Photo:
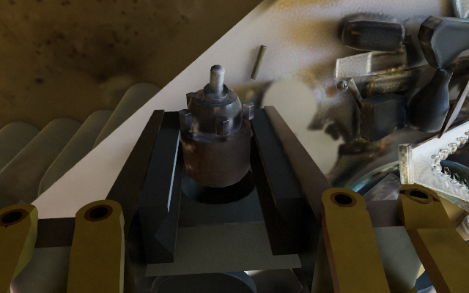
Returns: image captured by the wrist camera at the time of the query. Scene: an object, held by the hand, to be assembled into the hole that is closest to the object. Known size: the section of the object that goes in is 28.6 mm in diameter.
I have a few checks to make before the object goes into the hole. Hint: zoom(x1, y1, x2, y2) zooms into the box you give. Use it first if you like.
zoom(60, 33, 320, 293)
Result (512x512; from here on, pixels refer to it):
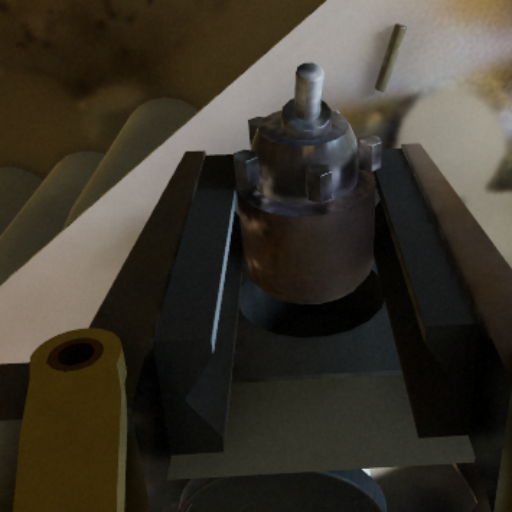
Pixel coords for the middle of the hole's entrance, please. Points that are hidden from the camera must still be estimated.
[312, 292]
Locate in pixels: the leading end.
[309, 267]
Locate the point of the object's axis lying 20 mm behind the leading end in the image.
[306, 191]
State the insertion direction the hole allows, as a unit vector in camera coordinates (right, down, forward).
[0.02, 0.89, 0.46]
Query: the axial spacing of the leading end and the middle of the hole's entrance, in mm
6.8
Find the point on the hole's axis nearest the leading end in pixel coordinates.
[310, 267]
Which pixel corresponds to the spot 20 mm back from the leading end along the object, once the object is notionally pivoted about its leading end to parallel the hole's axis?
[305, 186]
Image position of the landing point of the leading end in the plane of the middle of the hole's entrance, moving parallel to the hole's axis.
[311, 292]
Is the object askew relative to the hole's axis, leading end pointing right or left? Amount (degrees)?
0°
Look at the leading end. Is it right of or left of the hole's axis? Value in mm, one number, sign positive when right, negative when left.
-0.3
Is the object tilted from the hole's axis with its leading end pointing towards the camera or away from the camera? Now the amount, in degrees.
6° away
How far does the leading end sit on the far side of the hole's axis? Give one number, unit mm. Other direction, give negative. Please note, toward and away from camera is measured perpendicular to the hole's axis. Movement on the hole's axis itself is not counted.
0.1
